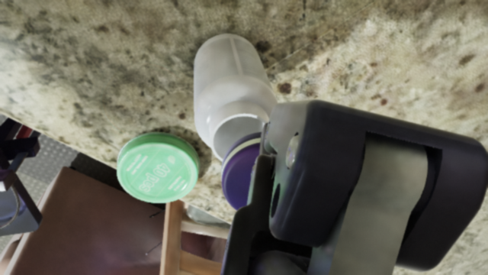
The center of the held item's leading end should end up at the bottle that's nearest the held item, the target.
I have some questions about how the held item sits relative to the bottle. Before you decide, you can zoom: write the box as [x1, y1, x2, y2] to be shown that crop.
[150, 70, 320, 240]
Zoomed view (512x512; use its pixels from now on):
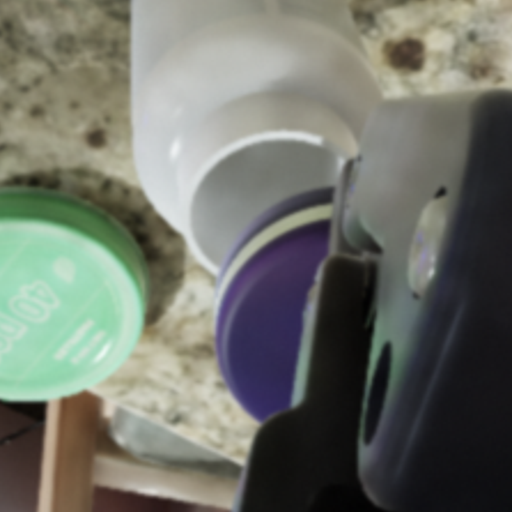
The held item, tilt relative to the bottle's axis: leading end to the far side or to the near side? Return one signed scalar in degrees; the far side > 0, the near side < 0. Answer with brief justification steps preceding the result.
If it were straight, the held item would be seen about 41° from end-on
It's seen about 33° from end-on
Its tail end leans 41 - 33 = 8° to the near side, so its leading end points to the far side
Final answer: +8
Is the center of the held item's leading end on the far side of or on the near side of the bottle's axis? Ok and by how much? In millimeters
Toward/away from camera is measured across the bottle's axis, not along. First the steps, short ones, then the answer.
Leading end at [338, 296], bottle at [277, 214]
Gap along the axis ≈ 21.8 mm
Pushed straight on, it lands at [318, 217]
Its miss has a component of 12.7 px to the far side
Scale that way ≈ 4.57 px/mm
Offset = 12.7 / 4.57 = 2.8 mm
Final answer: Far side, 2.8 mm
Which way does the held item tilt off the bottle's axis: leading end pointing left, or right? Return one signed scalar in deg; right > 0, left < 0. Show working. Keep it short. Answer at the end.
Leading end at [338, 296]
10 mm back along its center line: [345, 331]
If it were straight, that would be at [349, 338]
The difference has a component of 2.1 px left
At about 6.54 px/mm, that's 2.1 / 6.54 = 0.3 mm
Its tail end leans asin(0.3 / 10) = 2° that way, so its leading end points right
Final answer: +2
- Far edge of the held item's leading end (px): [359, 394]
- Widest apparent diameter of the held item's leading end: 248 px
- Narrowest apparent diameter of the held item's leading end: 210 px
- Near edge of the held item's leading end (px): [315, 187]
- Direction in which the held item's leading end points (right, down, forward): [-0.06, -0.45, 0.89]
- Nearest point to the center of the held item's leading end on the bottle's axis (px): [293, 293]
